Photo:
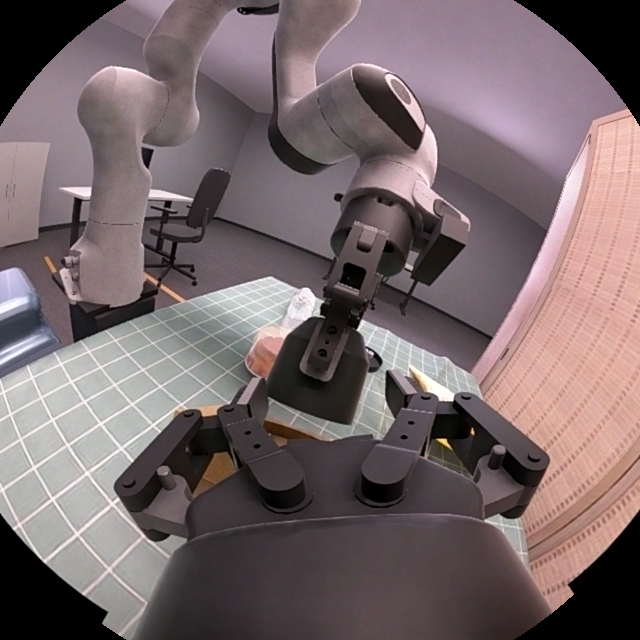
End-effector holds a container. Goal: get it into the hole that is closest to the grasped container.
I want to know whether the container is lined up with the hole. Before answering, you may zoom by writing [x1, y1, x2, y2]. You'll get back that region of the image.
[160, 320, 340, 500]
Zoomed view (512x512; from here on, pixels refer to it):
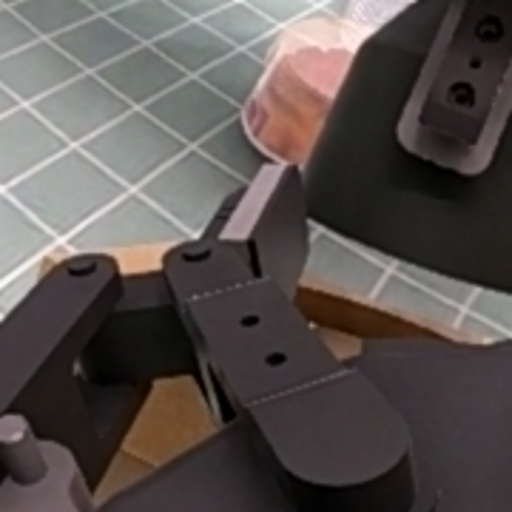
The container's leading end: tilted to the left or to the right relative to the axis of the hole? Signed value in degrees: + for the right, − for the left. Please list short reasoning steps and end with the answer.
Leading end at (416, 250)
20 mm back along its center line: (441, 184)
If it were straight, that would be at (439, 184)
The difference has a component of 1.6 px to the right
At about 3.57 px/mm, that's 1.6 / 3.57 = 0.4 mm
Its tail end leans asin(0.4 / 20) = 1° that way, so its leading end points to the left
So: -1
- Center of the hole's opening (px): (367, 331)
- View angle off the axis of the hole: 78°
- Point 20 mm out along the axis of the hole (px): (391, 264)
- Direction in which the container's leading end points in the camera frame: [-0.35, 0.91, -0.24]
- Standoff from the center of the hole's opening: 25.3 mm
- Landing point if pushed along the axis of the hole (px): (386, 333)
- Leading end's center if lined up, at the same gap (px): (397, 246)
